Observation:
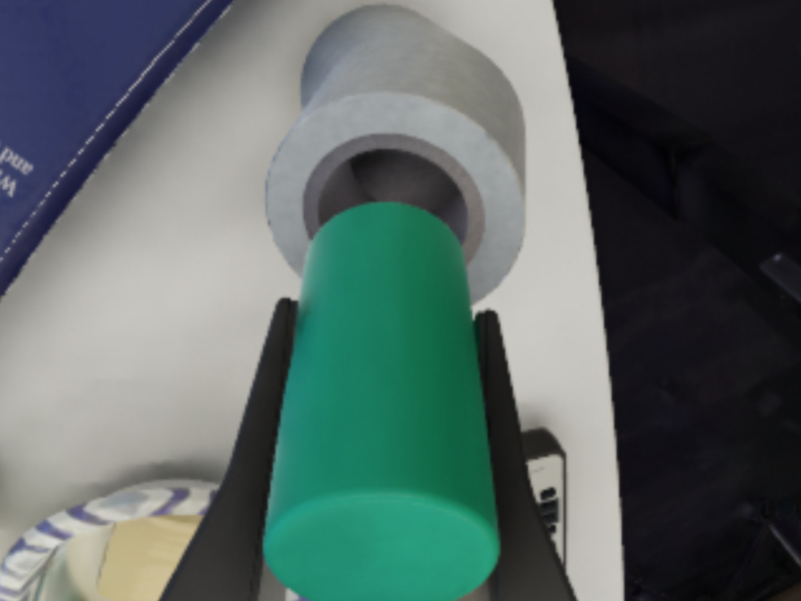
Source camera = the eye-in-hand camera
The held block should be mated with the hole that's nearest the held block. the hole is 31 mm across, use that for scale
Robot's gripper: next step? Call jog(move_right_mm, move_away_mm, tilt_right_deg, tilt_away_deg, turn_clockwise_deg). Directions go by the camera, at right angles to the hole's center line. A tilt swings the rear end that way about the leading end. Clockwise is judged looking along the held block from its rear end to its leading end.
jog(-1.5, 0.5, -9, 1, 0)
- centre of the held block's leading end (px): [385, 268]
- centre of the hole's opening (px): [392, 218]
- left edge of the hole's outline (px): [318, 196]
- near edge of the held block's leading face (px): [405, 201]
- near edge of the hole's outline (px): [411, 152]
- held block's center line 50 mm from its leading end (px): [383, 491]
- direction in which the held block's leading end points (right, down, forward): [0.02, -0.57, 0.82]
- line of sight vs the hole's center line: 32°
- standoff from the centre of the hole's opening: 1.8 cm
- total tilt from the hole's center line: 9°
